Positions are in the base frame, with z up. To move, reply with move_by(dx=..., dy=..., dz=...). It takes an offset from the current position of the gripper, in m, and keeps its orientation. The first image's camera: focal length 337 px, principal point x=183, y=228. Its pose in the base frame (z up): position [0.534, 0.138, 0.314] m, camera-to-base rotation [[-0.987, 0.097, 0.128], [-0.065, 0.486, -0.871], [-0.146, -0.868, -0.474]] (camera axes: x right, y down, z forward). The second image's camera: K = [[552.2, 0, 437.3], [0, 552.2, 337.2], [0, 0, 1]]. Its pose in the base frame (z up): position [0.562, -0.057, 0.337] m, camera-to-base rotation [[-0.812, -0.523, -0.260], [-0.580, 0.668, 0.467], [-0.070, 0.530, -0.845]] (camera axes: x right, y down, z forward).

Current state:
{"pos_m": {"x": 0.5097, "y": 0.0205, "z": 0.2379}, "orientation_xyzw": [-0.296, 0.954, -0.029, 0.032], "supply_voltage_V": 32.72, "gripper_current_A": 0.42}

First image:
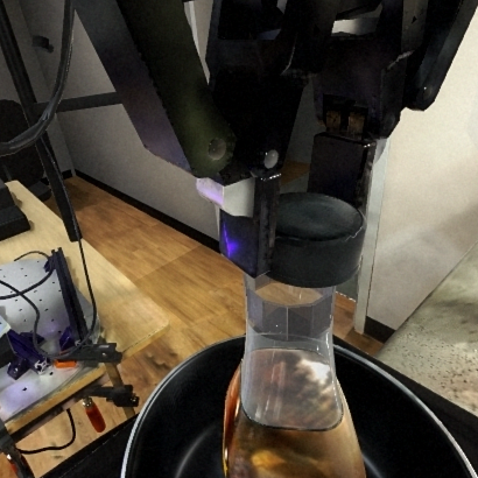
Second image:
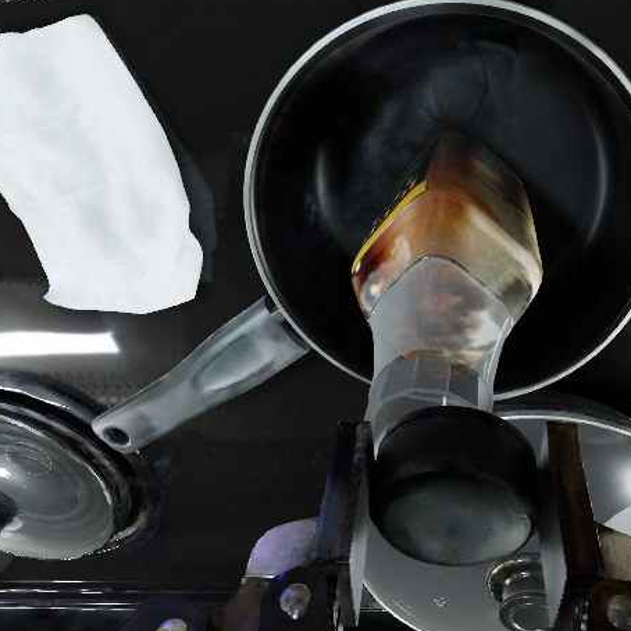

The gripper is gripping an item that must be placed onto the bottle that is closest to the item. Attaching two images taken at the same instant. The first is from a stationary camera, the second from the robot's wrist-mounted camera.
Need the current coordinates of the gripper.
{"x": 0.5097, "y": 0.0205, "z": 0.2379}
